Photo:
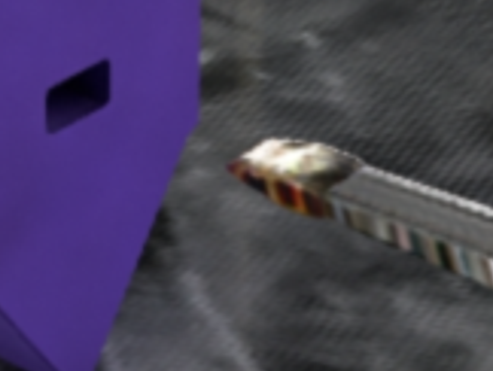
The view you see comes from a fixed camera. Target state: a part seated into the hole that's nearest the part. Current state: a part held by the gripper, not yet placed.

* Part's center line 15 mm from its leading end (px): x=381, y=205
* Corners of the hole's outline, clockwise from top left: x=45, y=89, x=110, y=55, x=110, y=103, x=46, y=138
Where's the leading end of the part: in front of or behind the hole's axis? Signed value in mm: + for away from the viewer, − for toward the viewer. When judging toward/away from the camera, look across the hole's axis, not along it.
6.3
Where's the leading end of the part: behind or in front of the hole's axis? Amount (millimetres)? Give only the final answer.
Behind, 6.3 mm
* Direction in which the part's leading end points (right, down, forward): [-0.76, -0.27, 0.59]
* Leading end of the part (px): x=246, y=154
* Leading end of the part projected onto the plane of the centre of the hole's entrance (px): x=120, y=99
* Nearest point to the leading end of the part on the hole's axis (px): x=206, y=152
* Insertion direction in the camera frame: [-0.74, -0.30, 0.60]
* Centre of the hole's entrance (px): x=78, y=96
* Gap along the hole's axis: 15.6 mm
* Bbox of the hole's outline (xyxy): [45, 55, 110, 138]
